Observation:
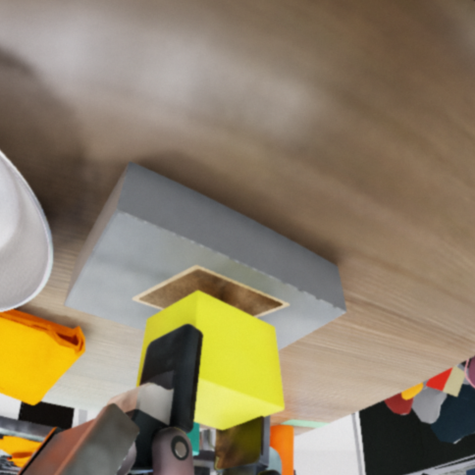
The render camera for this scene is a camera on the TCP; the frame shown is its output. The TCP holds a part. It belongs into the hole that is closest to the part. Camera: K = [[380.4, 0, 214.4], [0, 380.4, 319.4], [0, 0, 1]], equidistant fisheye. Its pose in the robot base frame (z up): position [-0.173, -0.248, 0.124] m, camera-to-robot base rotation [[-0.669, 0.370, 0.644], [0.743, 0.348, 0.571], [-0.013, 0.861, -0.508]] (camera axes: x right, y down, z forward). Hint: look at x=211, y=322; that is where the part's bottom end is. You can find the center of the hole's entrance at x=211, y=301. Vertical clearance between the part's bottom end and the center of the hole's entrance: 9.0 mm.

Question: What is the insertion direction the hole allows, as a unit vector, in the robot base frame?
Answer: [0.00, 0.00, -1.00]
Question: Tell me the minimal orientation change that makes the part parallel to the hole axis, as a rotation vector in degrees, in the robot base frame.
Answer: [-8, 9, 0]
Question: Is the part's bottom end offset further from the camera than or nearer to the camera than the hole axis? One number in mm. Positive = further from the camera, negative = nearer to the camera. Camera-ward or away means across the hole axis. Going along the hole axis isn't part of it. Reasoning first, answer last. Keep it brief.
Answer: Leading end at x=211, y=322, hole at x=211, y=301
Gap along the axis ≈ 9.0 mm
Pushed straight in, it lands at x=211, y=304
Its miss has a component of 3.1 px further from the camera
Scale that way ≈ 1.27 px/mm
Offset = 3.1 / 1.27 = 2.4 mm
So: 2.4
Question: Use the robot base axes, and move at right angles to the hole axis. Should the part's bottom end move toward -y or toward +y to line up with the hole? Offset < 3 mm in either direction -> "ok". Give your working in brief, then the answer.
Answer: Move to the right ≈ -0.2 mm, along [-0.65, 0.76, 0.00]
Move further from the camera ≈ -2.4 mm, along [0.76, 0.65, 0.00]
y: -0.2 × 0.76 + -2.4 × 0.65 = -1.7 mm
So: ok
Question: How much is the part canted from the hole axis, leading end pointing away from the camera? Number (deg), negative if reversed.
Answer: 12
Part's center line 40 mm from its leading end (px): x=210, y=406
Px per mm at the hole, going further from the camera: 1.3
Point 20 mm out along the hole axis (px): x=210, y=343
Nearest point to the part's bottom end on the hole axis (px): x=210, y=319
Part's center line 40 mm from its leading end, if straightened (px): x=209, y=415
